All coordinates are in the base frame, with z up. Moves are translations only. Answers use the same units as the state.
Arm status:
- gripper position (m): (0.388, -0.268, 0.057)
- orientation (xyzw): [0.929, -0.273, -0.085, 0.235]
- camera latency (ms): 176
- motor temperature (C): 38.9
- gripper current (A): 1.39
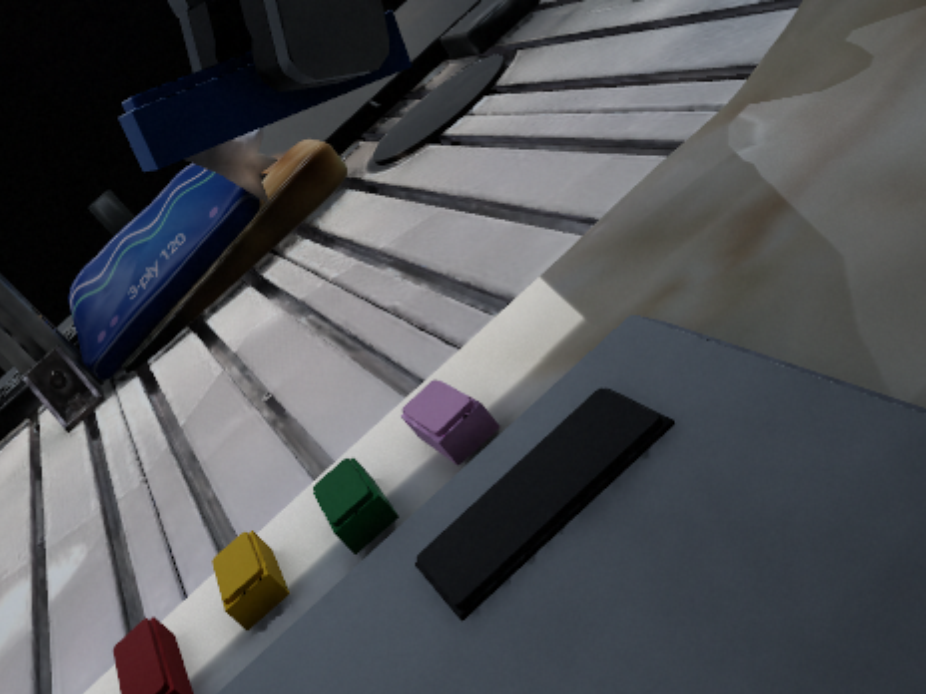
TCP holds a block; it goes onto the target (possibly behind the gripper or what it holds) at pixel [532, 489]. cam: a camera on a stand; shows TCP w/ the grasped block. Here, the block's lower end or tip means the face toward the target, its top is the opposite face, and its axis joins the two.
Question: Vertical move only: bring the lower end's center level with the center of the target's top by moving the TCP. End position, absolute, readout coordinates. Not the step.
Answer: (0.388, -0.268, -0.043)
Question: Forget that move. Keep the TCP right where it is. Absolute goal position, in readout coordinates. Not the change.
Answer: (0.388, -0.268, 0.057)
